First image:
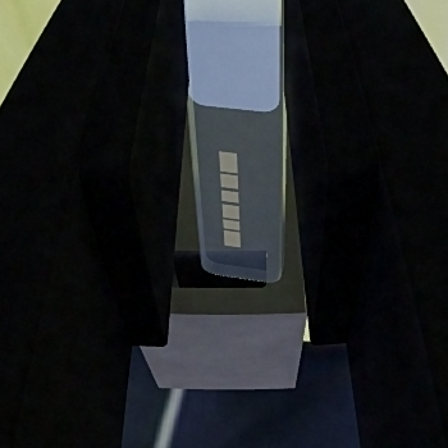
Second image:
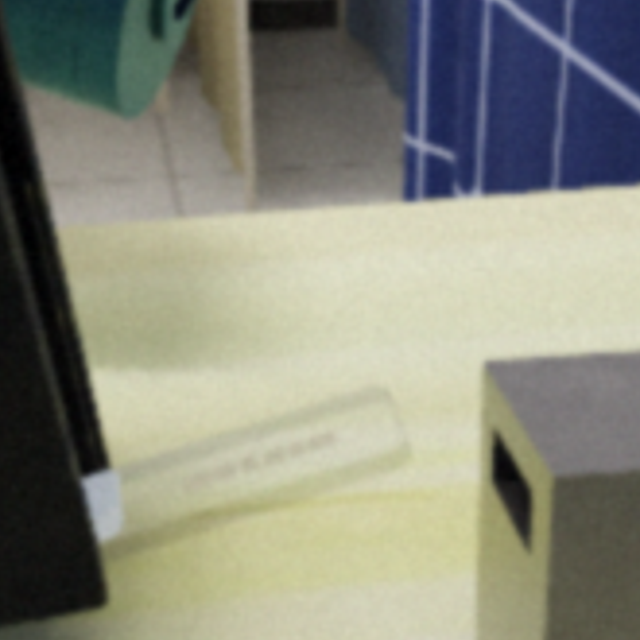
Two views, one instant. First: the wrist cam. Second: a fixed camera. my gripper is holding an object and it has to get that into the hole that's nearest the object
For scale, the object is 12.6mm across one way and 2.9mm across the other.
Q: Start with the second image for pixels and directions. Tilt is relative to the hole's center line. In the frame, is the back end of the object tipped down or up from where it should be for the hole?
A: down

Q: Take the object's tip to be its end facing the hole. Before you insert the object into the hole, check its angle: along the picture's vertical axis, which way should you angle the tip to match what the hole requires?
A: Down

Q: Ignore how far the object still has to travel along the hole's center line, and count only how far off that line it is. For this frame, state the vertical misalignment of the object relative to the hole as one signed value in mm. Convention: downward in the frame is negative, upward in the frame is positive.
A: +8 mm

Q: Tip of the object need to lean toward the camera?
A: No

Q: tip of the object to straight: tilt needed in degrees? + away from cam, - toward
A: +7°

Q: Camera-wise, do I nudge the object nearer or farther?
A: nearer

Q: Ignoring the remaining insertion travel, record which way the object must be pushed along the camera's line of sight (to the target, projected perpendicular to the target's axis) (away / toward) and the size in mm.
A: Toward, 1 mm
